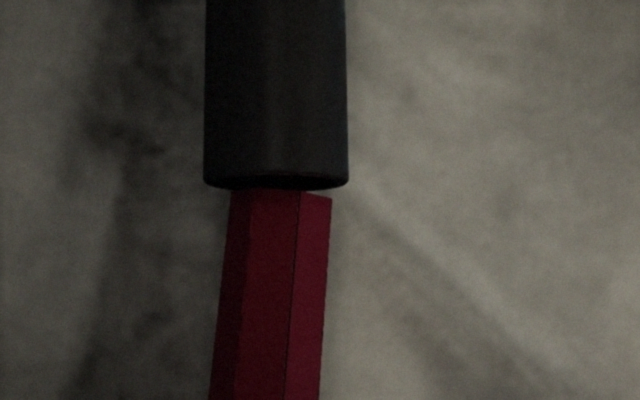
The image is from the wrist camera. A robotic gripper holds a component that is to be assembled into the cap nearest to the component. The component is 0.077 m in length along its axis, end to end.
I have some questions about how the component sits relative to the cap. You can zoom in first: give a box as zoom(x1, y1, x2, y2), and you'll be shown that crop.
zoom(110, 50, 460, 400)
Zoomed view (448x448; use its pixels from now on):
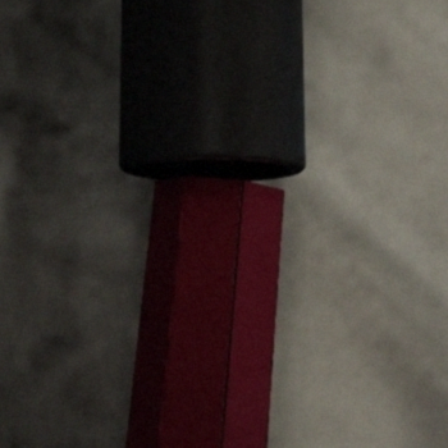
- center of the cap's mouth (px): (214, 171)
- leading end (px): (222, 190)
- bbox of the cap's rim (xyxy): [134, 158, 290, 180]
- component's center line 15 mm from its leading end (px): (207, 351)
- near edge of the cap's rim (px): (213, 158)
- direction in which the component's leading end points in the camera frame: [0.07, -0.98, 0.17]
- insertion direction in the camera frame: [-0.01, -1.00, 0.10]
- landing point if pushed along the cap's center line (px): (222, 174)
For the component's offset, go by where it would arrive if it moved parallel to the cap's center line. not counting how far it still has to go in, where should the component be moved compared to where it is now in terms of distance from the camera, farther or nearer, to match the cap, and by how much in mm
nearer, 2 mm
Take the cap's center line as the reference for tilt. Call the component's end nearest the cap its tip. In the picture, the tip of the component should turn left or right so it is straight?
left
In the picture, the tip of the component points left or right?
right
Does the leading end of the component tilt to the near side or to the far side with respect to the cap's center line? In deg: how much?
far side, 4°
